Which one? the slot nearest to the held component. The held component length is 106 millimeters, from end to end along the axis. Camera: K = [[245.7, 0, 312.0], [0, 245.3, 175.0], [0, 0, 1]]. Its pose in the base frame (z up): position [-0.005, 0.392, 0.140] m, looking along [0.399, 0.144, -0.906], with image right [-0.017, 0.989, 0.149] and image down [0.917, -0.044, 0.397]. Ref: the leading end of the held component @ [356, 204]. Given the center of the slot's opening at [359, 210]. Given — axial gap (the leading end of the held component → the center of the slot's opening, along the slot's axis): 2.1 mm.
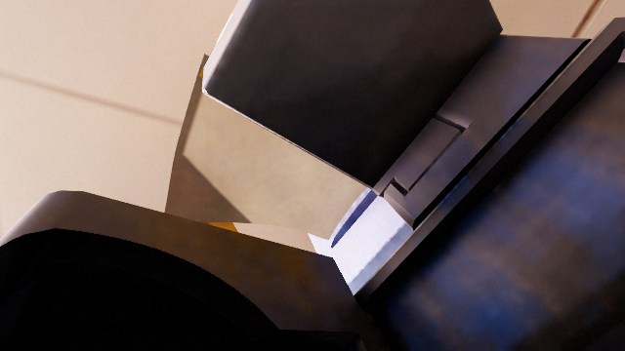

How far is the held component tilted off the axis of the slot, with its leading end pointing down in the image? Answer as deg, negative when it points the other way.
-2
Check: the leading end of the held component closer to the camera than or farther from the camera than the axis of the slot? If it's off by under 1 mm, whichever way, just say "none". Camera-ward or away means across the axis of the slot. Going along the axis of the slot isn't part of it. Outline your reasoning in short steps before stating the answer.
Leading end at [356, 204], slot at [359, 210]
Gap along the axis ≈ 2.1 mm
Pushed straight in, it lands at [358, 205]
Its miss has a component of 3.3 px farther from the camera
Scale that way ≈ 1.26 px/mm
Offset = 3.3 / 1.26 = 2.6 mm
=> Farther
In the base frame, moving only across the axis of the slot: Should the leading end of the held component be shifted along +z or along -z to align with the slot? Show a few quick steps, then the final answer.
Move down in the image ≈ 2.4 mm, along [0.82, -0.47, 0.33]
Move farther from the camera ≈ -2.6 mm, along [0.14, -0.39, -0.91]
z: 2.4 × 0.33 + -2.6 × -0.91 = 3.2 mm
=> +z
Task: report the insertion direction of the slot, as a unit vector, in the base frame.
[0.56, 0.79, -0.25]
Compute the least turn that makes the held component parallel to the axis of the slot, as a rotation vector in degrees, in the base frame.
[7, -4, 1]
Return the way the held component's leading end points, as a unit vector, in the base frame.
[0.55, 0.74, -0.38]
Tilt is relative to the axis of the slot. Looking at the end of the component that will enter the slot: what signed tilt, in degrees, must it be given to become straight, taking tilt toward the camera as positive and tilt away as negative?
8°
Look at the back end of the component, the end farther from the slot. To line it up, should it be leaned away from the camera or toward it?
Away
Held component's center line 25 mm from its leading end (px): [330, 192]
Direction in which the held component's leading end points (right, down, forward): [0.67, 0.32, 0.67]
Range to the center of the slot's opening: 15.0 cm
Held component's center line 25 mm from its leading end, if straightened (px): [326, 189]
